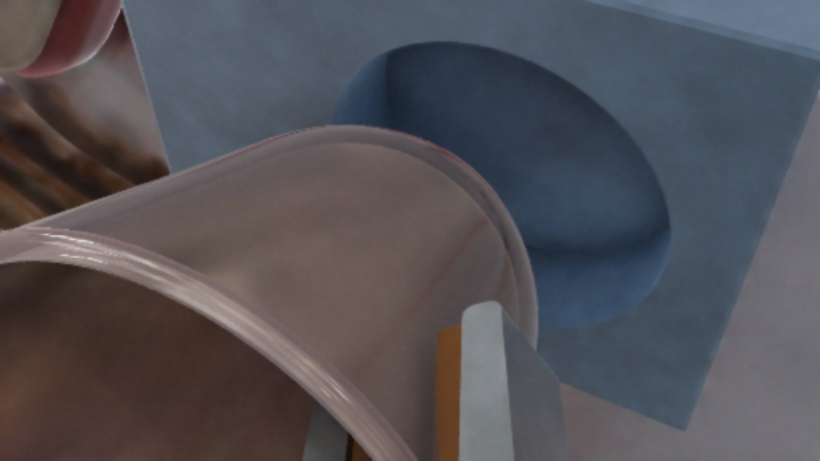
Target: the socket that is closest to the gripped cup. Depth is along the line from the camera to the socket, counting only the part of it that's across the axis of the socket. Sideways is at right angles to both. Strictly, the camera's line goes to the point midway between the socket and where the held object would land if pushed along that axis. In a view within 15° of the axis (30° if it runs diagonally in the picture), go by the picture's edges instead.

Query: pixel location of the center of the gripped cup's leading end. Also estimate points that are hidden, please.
(406, 244)
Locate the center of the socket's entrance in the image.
(488, 200)
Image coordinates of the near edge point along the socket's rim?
(571, 83)
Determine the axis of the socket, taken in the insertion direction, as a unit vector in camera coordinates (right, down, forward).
[0.46, -0.66, 0.60]
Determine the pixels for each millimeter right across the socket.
6.6
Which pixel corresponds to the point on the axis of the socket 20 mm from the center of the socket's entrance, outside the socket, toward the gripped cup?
(430, 291)
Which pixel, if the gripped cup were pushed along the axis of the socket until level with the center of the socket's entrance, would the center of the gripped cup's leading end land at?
(427, 215)
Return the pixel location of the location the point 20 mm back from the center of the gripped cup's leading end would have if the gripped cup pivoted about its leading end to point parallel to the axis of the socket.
(343, 336)
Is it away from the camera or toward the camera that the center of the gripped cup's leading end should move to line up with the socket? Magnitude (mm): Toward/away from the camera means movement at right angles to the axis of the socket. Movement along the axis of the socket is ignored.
Toward, 11 mm
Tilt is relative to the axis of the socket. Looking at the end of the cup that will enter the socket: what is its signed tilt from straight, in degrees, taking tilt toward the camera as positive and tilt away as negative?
-14°
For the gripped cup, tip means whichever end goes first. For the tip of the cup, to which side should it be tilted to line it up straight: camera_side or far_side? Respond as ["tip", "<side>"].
["tip", "camera_side"]
